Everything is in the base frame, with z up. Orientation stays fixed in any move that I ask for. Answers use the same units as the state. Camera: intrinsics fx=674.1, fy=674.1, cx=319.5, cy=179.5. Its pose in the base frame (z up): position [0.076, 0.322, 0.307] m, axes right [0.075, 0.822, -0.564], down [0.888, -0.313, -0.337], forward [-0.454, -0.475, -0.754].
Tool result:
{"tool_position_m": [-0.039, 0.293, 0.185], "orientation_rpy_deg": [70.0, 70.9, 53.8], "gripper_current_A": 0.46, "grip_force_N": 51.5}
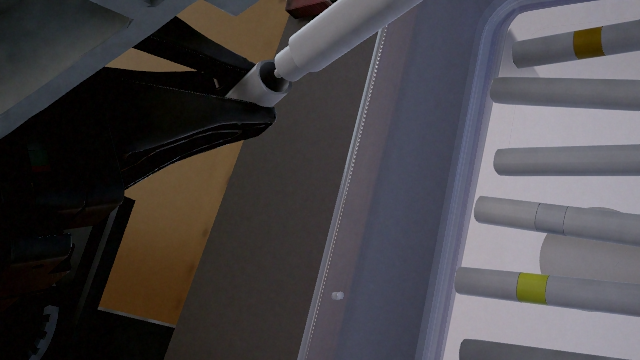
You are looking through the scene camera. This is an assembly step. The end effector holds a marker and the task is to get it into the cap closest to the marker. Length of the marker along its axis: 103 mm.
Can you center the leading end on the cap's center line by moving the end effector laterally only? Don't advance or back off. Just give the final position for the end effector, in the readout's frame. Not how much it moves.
[-0.039, 0.293, 0.185]
